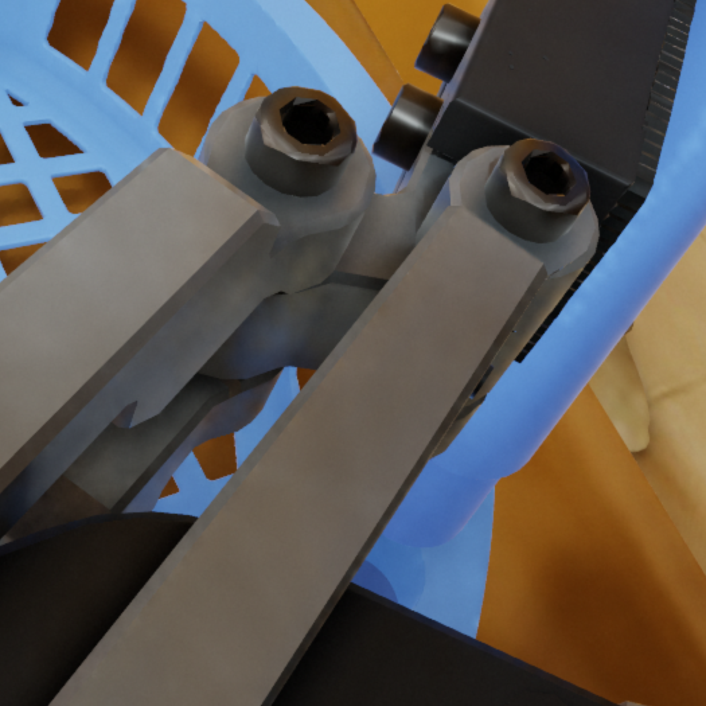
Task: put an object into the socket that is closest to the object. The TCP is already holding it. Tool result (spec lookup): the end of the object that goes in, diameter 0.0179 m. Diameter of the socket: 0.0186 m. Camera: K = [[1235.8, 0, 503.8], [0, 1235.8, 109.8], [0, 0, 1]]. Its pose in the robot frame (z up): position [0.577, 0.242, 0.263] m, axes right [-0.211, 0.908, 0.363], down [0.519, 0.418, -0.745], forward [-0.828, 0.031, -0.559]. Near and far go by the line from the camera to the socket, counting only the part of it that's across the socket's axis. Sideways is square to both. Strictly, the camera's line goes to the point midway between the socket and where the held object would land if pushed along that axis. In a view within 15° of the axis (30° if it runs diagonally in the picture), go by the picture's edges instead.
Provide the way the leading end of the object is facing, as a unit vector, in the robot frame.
[-0.01, -0.05, -1.00]
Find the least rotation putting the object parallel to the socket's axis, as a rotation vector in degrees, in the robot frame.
[3, 0, 0]
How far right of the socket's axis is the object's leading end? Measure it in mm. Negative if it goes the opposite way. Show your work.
Leading end at (408, 492), socket at (365, 564)
Gap along the axis ≈ 18.5 mm
Pushed straight in, it lands at (368, 564)
Its miss has a component of 2.6 px right
Scale that way ≈ 6.77 px/mm
Offset = 2.6 / 6.77 = 0.4 mm
=> +0.4
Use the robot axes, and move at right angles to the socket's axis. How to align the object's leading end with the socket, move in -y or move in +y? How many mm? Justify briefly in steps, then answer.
Move right ≈ -0.4 mm, along [0.14, 0.99, 0.00]
Move away from the camera ≈ -0.4 mm, along [-0.99, 0.14, 0.00]
y: -0.4 × 0.99 + -0.4 × 0.14 = -0.5 mm
=> -y, 0.5 mm
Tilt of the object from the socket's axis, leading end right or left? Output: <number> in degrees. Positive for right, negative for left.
-3
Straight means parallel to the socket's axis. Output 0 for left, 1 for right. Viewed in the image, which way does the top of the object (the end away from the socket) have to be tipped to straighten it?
0
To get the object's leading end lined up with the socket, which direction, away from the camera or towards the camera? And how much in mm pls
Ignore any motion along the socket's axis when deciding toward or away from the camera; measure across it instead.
towards, 0.4 mm
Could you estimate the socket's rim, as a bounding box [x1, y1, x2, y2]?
[303, 509, 425, 624]
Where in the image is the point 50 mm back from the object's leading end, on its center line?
(564, 260)
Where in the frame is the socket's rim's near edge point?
(337, 615)
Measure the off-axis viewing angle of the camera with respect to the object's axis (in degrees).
39 deg
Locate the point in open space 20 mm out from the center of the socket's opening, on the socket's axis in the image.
(408, 487)
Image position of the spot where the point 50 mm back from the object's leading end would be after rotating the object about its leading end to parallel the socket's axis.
(544, 248)
